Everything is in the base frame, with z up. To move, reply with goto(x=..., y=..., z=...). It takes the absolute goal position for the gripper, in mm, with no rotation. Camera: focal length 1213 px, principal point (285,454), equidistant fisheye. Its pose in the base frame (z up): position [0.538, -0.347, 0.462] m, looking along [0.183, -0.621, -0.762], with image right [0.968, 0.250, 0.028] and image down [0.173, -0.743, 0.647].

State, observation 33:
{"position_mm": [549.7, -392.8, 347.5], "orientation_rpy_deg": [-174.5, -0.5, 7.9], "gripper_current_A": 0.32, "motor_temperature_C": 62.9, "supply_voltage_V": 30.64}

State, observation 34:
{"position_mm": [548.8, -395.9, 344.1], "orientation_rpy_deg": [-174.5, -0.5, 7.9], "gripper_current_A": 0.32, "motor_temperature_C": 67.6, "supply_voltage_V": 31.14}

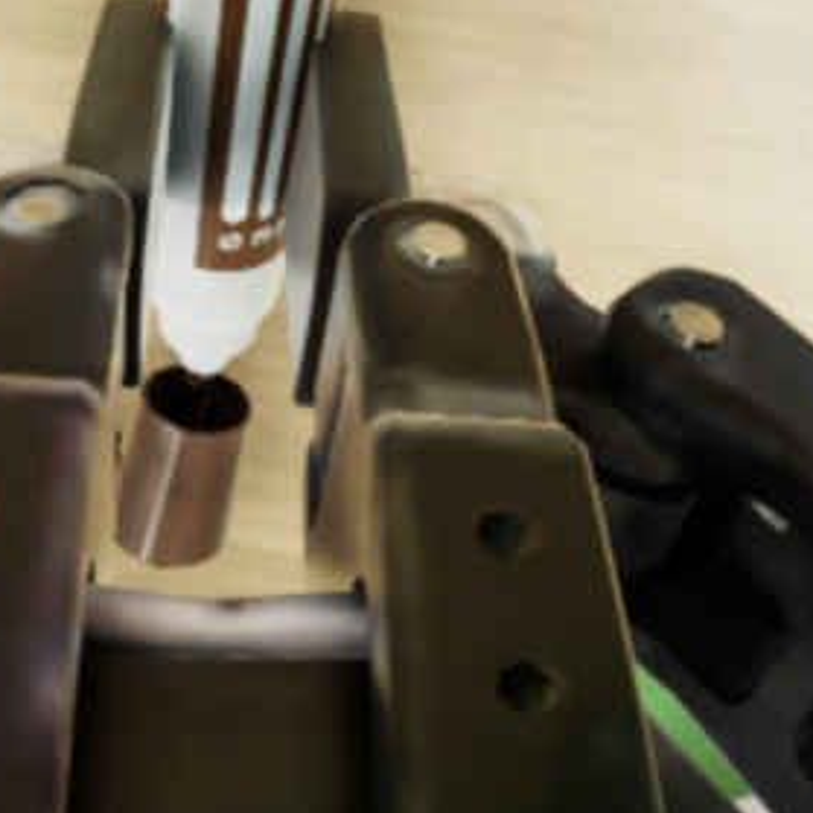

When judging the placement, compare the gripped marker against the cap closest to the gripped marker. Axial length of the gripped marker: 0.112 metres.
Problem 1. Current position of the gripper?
[548.8, -395.9, 344.1]

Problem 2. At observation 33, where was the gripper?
[549.7, -392.8, 347.5]

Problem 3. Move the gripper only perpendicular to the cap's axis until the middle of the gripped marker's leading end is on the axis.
goto(x=548.2, y=-395.9, z=347.1)
